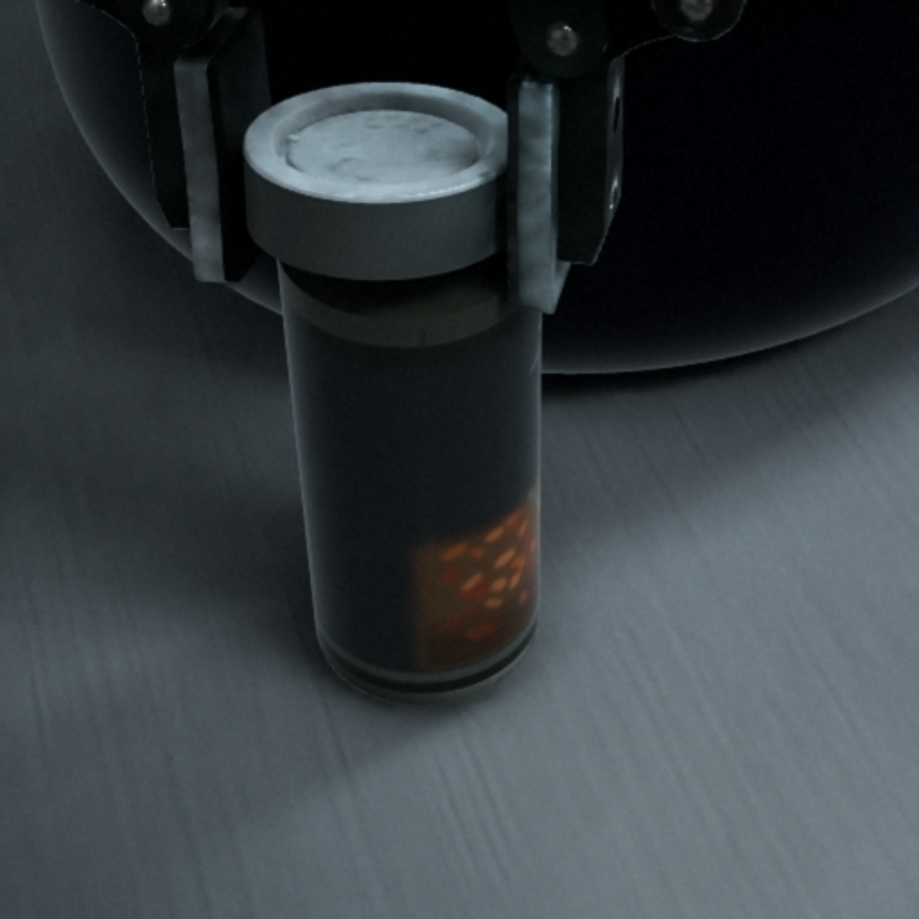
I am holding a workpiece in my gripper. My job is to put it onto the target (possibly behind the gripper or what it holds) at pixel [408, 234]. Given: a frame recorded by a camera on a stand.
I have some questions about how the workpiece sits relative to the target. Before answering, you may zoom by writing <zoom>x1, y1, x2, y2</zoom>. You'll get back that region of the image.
<zoom>130, 30, 680, 580</zoom>
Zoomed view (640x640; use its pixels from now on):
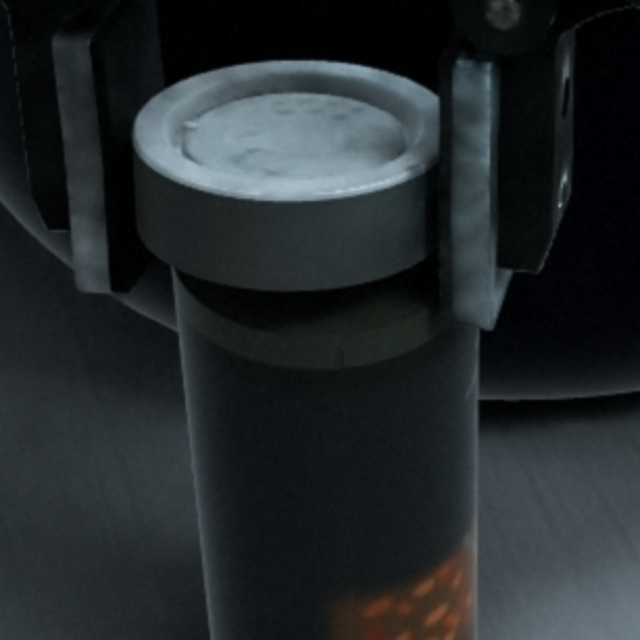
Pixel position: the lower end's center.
(295, 216)
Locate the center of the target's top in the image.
(324, 237)
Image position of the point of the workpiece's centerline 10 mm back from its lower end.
(293, 144)
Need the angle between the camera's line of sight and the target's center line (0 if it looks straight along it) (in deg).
53°
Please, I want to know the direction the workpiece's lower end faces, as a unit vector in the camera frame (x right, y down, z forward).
[0.00, 0.84, 0.55]
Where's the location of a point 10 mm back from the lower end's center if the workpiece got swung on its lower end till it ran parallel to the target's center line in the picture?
(290, 151)
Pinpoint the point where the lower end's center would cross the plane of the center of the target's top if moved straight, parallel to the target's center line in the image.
(297, 249)
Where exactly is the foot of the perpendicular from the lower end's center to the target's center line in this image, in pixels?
(322, 204)
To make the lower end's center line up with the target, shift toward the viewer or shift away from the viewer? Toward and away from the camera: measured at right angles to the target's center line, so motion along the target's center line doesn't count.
away
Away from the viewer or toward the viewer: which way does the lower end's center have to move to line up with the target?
away
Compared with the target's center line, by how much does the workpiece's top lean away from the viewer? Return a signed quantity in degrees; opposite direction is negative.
+10
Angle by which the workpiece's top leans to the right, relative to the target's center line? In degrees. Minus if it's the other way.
+3
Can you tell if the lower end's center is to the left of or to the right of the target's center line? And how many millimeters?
left, 3.6 mm
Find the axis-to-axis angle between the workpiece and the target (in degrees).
10°
